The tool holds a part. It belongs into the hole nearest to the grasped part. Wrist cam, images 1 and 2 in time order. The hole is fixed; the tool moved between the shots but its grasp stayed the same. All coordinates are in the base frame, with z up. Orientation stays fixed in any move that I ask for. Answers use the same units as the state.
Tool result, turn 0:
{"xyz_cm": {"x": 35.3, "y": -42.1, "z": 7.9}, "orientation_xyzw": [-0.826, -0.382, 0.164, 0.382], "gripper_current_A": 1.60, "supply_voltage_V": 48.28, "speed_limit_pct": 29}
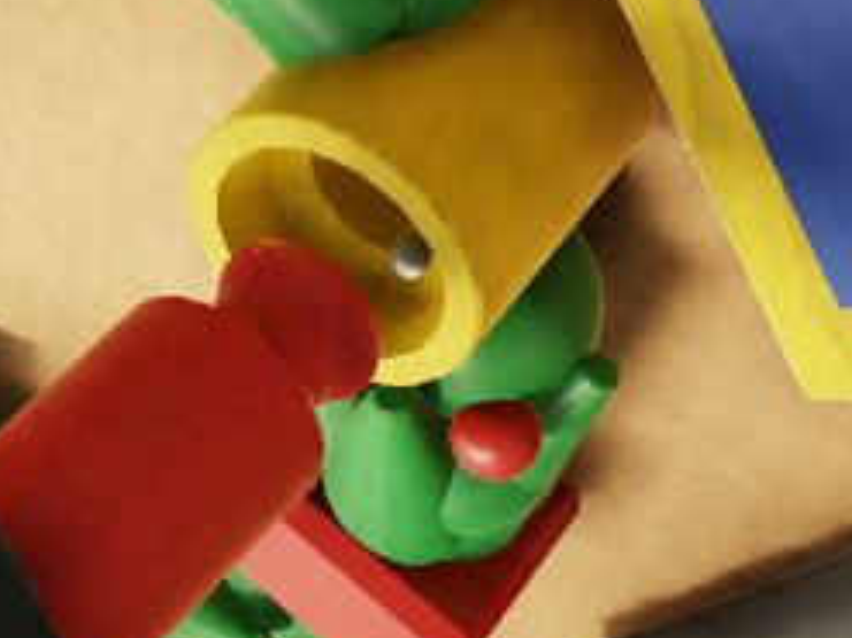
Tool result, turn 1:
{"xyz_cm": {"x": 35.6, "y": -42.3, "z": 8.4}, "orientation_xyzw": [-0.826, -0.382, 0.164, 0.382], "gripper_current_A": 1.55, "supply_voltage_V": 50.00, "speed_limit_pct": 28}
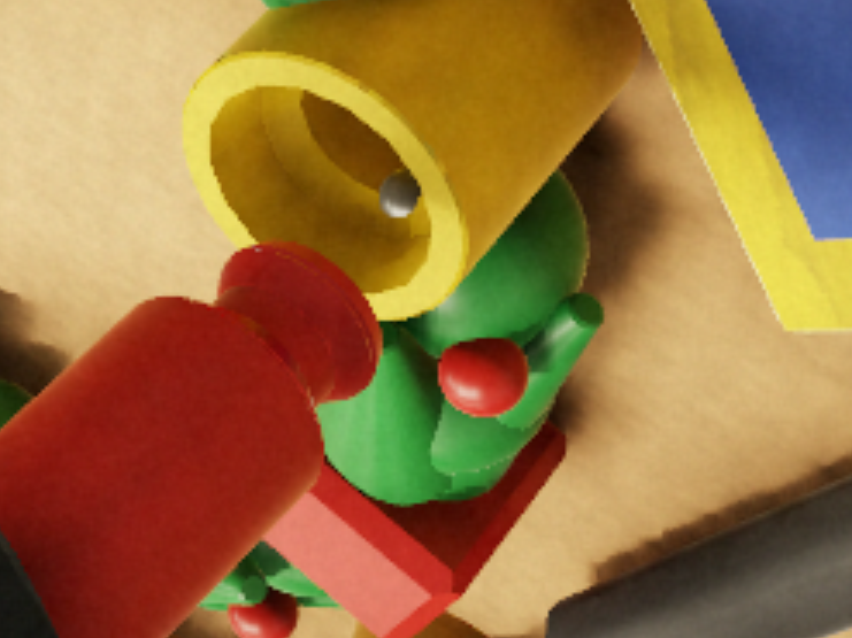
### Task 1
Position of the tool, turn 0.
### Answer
{"x": 35.3, "y": -42.1, "z": 7.9}

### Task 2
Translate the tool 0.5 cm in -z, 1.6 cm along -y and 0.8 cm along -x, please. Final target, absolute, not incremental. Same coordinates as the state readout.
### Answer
{"x": 34.8, "y": -43.9, "z": 7.9}
